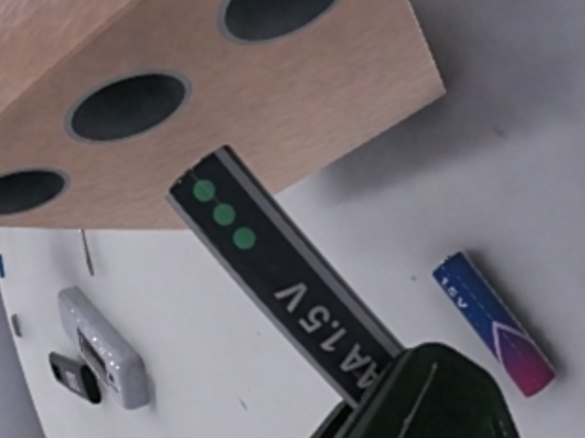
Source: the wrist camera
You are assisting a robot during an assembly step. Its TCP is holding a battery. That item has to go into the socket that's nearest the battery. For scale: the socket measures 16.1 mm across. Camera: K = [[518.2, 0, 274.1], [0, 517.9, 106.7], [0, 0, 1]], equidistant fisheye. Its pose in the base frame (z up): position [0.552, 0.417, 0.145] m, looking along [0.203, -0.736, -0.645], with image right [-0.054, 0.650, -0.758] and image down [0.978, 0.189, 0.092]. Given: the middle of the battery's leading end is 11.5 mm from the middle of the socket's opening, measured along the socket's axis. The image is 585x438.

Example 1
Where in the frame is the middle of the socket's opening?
(129, 109)

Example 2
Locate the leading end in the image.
(194, 168)

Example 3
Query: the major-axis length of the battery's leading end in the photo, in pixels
83 px

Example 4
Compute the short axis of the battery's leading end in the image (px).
11 px

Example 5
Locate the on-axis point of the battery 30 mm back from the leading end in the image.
(351, 348)

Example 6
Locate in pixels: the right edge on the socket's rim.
(185, 88)

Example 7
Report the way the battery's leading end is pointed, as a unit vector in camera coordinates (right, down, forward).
[-0.65, -0.75, 0.12]

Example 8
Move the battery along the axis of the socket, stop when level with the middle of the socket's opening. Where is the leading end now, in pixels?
(163, 91)

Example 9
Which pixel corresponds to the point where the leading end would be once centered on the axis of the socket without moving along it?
(157, 186)

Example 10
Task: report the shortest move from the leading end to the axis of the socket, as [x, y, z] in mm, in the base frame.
[2.6, -2.7, 3.8]

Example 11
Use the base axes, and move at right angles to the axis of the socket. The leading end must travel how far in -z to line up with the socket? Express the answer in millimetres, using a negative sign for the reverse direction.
-4

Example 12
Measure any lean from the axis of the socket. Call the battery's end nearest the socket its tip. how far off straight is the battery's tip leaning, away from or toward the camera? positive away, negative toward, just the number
-11°

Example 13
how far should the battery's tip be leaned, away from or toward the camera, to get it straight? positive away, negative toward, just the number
+11°

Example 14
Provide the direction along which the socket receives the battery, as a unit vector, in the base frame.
[-0.72, -0.70, 0.00]

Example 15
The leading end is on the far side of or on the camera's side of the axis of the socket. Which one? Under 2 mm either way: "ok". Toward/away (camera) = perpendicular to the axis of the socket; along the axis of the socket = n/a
ok

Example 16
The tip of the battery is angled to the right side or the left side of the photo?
It is angled to the left side.

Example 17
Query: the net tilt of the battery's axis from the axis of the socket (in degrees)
20°

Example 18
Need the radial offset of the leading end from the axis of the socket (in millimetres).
5 mm
